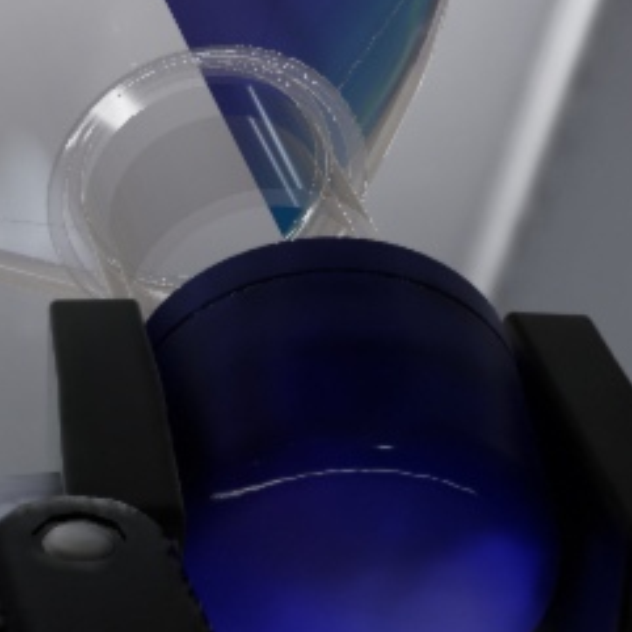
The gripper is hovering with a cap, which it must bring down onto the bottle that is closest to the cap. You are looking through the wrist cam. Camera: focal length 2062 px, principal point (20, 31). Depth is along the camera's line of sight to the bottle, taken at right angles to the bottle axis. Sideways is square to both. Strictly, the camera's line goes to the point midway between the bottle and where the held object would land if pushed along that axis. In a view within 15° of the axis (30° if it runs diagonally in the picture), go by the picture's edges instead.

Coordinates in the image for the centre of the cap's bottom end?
(316, 385)

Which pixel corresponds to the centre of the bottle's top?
(260, 309)

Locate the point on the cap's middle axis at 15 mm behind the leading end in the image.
(339, 526)

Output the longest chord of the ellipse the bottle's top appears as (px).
278

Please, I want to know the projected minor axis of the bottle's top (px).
224

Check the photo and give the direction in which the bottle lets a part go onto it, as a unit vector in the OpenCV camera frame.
[-0.15, -0.43, 0.89]

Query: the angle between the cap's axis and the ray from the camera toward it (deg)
44

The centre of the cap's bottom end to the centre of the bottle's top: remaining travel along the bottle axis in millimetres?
20.5 mm

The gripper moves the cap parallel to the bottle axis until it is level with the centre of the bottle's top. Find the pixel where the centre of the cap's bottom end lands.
(253, 250)

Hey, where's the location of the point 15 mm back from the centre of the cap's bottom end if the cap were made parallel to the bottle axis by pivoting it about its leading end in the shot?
(372, 505)

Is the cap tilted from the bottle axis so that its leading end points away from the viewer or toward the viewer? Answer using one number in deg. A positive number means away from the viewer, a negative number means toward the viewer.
-4

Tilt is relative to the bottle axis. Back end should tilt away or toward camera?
toward

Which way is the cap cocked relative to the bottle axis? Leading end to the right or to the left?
Right

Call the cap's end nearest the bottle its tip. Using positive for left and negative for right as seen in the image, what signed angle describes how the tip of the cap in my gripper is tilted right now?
-11°

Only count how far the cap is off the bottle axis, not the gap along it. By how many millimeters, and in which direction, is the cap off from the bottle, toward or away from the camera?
6.2 mm toward the camera

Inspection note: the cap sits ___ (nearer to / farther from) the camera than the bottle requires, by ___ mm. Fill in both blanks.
Nearer to, 6.2 mm

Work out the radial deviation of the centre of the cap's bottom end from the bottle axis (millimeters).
6.4
